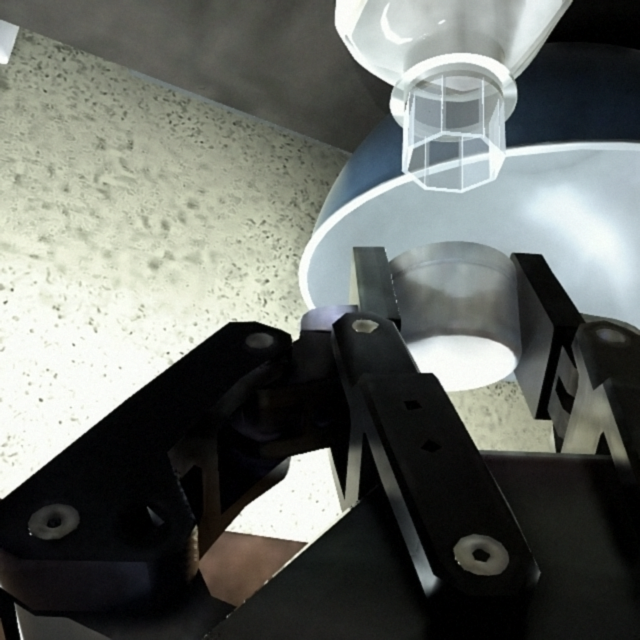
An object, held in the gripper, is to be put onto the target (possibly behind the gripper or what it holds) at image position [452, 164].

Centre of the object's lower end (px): (445,280)
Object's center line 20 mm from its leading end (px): (451,357)
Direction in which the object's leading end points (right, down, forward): [0.03, -0.87, 0.50]
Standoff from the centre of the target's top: 35.5 mm
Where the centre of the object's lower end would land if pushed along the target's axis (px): (447,154)
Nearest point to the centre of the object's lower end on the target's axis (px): (451,288)
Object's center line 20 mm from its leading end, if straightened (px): (444,361)
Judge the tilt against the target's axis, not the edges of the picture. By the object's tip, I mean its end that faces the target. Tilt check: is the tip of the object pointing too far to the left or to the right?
left
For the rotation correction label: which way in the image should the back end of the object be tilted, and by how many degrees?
Left, 4°
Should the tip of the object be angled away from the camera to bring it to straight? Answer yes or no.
no
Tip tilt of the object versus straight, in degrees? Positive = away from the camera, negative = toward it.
+5°
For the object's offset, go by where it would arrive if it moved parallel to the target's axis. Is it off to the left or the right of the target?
left
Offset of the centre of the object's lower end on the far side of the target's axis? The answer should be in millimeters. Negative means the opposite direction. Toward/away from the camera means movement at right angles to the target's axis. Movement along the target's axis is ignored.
-4.1
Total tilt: 6°
